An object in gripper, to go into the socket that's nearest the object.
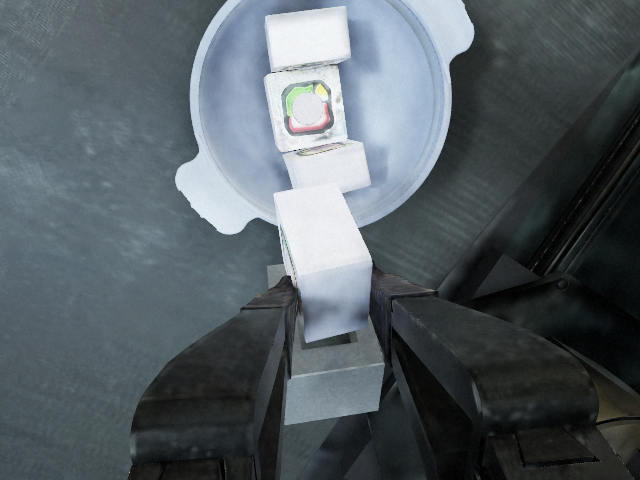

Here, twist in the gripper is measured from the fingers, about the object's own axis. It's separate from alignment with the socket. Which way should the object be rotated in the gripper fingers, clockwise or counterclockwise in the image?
Clockwise
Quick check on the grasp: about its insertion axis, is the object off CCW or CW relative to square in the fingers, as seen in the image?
CCW
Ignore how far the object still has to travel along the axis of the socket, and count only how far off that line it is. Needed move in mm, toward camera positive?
-18.9 mm
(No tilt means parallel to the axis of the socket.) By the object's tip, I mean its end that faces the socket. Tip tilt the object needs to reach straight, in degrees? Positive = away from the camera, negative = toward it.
-3°
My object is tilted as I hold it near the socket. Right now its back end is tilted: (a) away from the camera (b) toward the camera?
b
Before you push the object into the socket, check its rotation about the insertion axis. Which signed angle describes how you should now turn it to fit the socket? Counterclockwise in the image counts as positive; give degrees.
-6°
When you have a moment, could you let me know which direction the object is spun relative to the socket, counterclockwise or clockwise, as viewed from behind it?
Counterclockwise
